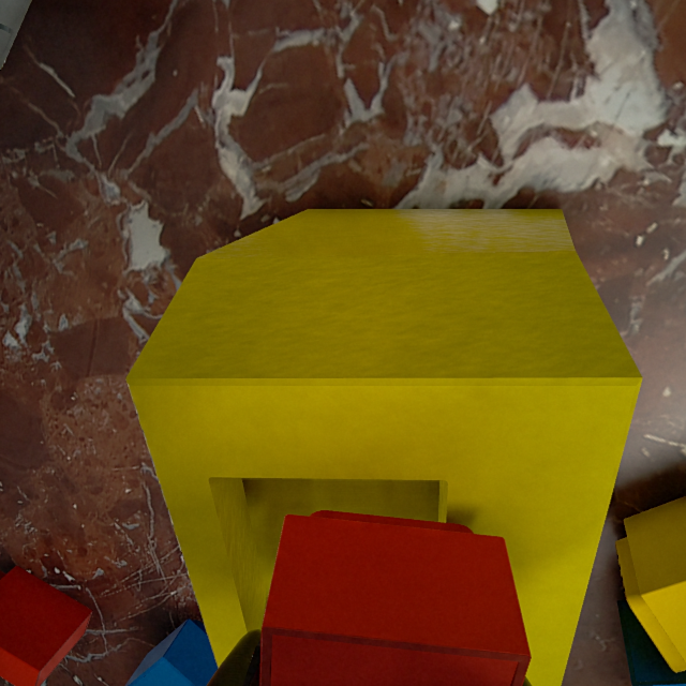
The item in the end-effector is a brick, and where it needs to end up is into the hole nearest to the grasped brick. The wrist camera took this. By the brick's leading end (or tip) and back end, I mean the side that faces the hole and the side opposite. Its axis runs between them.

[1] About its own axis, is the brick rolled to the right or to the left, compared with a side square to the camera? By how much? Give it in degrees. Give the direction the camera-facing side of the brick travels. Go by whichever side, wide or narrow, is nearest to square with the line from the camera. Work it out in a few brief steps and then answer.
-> Across its leading end, its midline runs from (299, 601) to (456, 618)
Square to the camera, that would run from (299, 606) to (457, 613)
So it's rolled about 5° to the right
Answer: Right, 5°
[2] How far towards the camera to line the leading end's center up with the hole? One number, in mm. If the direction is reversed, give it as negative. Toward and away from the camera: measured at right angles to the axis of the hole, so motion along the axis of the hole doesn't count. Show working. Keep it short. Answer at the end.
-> Leading end at (377, 610), hole at (336, 584)
Gap along the axis ≈ 4.4 mm
Pushed straight in, it lands at (378, 587)
Its miss has a component of 1.0 px nearer to the camera
Scale that way ≈ 3.46 px/mm
Offset = 1.0 / 3.46 = 0.3 mm
Answer: -0.3
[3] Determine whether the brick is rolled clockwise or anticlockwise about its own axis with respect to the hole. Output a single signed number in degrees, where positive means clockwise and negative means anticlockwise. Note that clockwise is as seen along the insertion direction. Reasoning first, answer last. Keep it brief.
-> Across its leading end, its midline runs from (299, 601) to (456, 618)
Matched to the hole, that would run from (300, 608) to (457, 611)
So it's rolled about 7° clockwise
Answer: 7
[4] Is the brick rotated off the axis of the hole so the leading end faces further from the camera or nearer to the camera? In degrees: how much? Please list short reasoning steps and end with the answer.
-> If it were straight, the brick would be seen about 57° from end-on
It's seen about 51° from end-on
Its back end leans 57 - 51 = 6° nearer to the camera, so its leading end points further from the camera
Answer: Further, 6°
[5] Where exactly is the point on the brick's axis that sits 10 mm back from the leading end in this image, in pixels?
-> (376, 664)
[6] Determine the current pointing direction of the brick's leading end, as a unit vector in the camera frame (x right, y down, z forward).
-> [0.06, -0.46, 0.89]
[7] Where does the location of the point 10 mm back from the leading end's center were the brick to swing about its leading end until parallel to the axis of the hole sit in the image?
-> (376, 669)
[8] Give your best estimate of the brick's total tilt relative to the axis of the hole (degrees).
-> 7°
